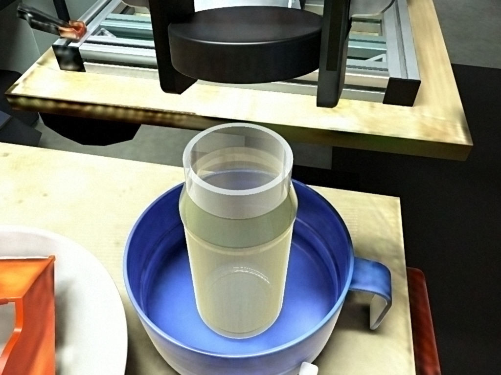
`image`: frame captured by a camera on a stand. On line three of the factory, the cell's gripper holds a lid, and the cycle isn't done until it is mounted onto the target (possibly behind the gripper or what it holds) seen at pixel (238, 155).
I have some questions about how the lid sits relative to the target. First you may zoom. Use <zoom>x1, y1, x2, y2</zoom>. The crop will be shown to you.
<zoom>80, 0, 370, 290</zoom>
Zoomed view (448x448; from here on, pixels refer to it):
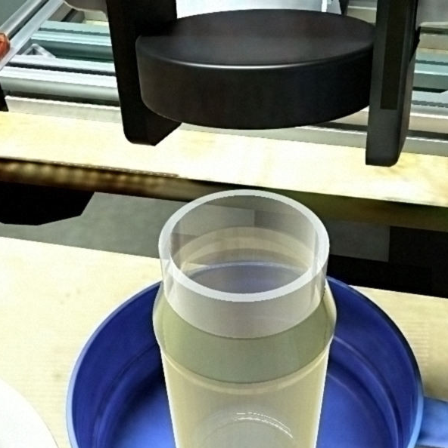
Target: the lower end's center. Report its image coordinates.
(260, 88)
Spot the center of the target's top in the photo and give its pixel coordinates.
(244, 240)
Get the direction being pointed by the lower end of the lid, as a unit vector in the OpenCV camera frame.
[0.02, 0.83, 0.56]
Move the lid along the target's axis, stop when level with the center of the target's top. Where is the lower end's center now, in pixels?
(259, 212)
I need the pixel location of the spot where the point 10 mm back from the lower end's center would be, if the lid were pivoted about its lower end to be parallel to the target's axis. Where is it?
(260, 42)
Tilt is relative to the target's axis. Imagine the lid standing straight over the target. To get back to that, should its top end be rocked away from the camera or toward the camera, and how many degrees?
Toward the camera, 11 degrees.
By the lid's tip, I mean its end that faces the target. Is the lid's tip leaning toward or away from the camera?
It's leaning toward the camera.
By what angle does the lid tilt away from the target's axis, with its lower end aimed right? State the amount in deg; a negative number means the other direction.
2
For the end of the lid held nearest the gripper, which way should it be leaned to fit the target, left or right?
right
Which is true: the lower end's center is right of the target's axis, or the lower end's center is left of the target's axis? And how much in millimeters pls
right, 3.6 mm
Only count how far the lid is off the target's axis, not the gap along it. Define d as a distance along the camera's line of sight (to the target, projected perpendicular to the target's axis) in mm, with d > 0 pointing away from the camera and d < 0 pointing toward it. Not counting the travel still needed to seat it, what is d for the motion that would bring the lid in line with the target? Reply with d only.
-10.8
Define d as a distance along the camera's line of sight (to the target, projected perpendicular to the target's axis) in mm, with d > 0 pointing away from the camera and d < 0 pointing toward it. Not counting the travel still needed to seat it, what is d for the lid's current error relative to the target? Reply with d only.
10.8
